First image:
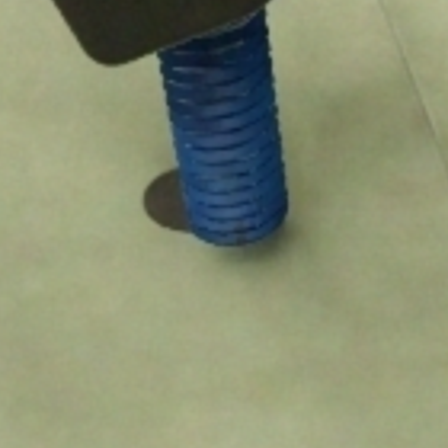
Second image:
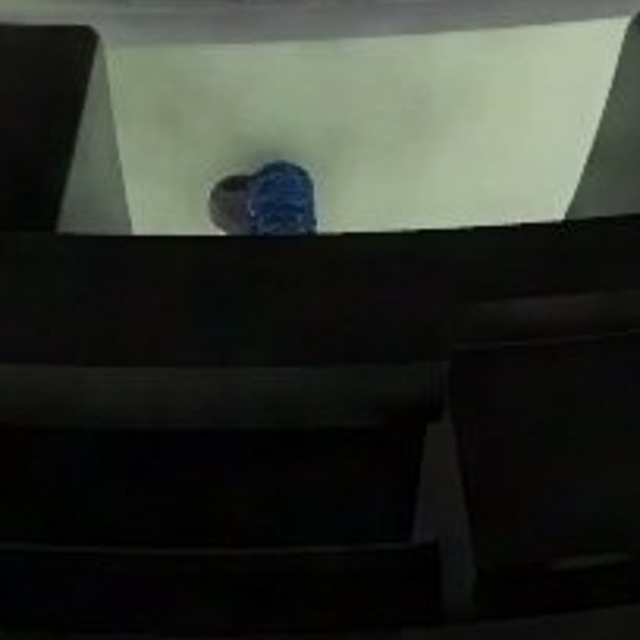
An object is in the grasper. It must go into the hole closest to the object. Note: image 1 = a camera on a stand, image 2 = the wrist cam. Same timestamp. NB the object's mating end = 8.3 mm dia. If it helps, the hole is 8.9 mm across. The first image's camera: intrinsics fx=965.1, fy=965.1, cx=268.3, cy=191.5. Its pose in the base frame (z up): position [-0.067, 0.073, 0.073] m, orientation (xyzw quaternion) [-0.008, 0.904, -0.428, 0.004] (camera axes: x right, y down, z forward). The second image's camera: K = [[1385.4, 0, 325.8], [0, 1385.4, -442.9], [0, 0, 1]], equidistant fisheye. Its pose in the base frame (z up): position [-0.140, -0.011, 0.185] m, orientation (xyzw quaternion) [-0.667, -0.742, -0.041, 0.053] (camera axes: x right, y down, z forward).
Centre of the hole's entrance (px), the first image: (196, 196)
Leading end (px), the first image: (238, 216)
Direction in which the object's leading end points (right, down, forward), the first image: [0.11, 0.81, 0.57]
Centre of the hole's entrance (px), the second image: (242, 206)
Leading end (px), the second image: (280, 186)
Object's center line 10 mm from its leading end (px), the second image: (281, 228)
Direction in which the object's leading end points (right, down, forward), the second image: [-0.05, -0.09, 0.99]
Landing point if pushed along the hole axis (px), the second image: (278, 181)
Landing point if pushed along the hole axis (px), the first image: (239, 229)
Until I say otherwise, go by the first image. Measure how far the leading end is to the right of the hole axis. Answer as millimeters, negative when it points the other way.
3.4
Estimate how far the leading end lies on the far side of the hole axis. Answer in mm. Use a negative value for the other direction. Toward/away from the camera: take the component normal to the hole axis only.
-4.6
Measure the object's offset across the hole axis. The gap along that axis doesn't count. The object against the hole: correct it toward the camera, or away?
away
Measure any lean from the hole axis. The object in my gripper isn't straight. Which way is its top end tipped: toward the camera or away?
Away from the camera.
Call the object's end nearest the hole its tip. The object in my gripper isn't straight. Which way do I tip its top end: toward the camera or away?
Toward the camera.
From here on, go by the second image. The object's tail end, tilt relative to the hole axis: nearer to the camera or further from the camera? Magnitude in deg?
5 degrees further
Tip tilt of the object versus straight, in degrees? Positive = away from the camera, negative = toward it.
-5°
